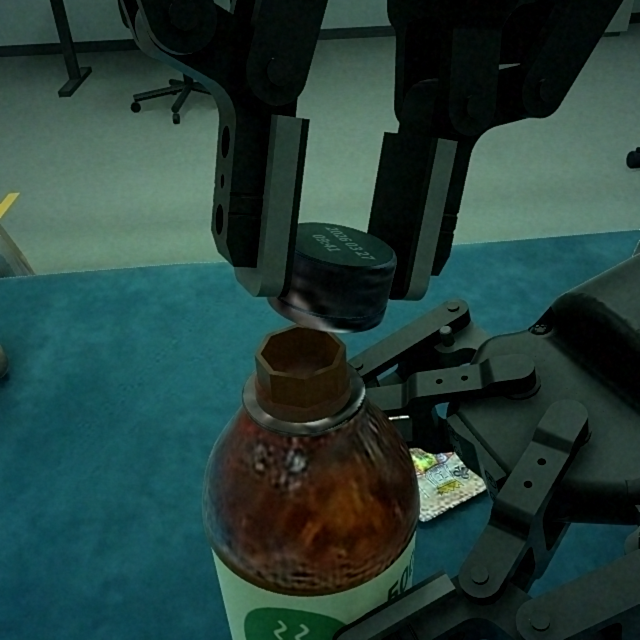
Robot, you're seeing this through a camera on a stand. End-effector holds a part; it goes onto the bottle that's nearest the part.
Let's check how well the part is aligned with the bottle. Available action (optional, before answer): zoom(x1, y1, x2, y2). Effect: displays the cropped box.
zoom(220, 190, 470, 440)
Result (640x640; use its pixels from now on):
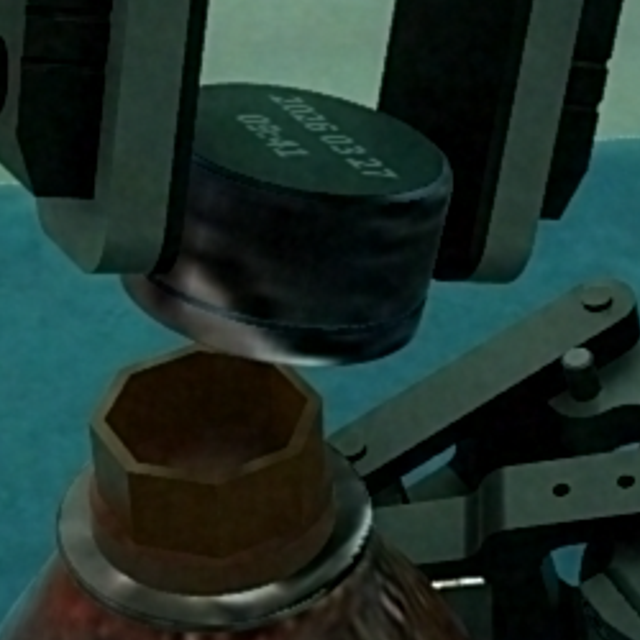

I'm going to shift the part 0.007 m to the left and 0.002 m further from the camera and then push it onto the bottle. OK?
Not yet. Swing the part's top 12° to the left and 7° nearer to the camera, pivoting on its lower end. Then make that move, and push it straight on.

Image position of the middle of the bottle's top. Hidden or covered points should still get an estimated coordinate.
(205, 408)

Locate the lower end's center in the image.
(269, 291)

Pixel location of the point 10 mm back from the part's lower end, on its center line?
(289, 193)

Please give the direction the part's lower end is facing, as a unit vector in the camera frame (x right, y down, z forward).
[-0.18, 0.88, 0.45]

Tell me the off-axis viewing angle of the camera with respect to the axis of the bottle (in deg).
53

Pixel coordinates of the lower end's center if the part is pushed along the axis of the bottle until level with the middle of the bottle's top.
(274, 417)

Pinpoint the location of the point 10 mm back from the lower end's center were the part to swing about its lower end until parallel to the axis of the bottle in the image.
(266, 197)
